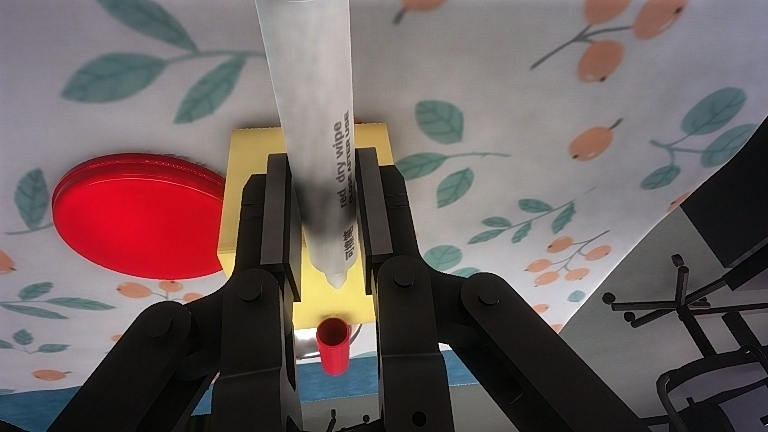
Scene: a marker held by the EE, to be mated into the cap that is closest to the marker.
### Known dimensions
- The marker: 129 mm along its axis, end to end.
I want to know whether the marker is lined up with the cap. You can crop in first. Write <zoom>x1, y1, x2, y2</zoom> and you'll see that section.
<zoom>270, 230, 410, 370</zoom>
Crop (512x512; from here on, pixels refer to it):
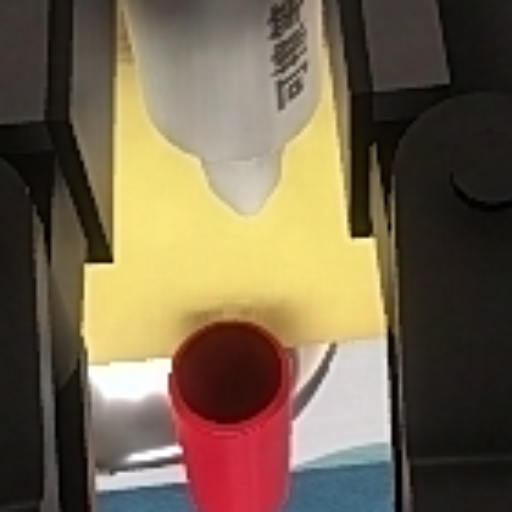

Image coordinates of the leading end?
(248, 205)

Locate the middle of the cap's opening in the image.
(229, 373)

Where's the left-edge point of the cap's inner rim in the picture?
(176, 379)

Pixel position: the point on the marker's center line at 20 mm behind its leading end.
(237, 114)

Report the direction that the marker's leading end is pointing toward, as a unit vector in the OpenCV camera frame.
[-0.03, 0.59, 0.81]

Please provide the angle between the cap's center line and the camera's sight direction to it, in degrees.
24

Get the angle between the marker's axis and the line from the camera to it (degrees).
27

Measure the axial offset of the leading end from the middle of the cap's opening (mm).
34.2

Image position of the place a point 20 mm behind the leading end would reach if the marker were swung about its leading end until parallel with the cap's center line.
(242, 106)

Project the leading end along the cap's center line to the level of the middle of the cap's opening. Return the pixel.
(256, 341)

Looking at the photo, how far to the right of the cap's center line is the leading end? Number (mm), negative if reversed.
3.7

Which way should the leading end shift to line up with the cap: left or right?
Left

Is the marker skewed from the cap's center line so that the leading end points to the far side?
Yes

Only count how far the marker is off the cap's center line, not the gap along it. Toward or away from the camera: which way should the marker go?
Toward the camera

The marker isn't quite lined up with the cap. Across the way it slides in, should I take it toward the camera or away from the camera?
toward
